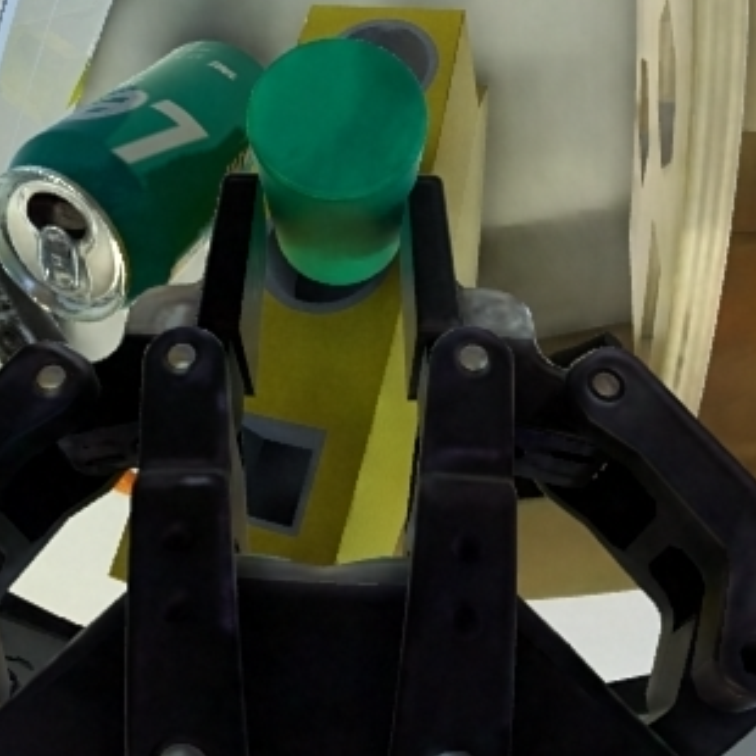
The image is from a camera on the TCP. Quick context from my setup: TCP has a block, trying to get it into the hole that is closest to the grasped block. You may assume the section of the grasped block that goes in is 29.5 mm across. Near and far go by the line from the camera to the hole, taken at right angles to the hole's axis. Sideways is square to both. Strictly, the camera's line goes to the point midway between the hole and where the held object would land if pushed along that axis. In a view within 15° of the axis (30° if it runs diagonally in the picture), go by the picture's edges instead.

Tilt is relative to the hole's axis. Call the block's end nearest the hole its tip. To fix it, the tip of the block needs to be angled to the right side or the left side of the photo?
It needs to be angled to the right side.

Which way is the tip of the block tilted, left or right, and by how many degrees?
Left, 6 degrees

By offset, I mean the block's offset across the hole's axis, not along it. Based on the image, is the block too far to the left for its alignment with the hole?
No

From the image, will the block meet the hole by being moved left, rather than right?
Yes

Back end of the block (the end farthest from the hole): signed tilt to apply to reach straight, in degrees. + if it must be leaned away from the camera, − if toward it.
14°
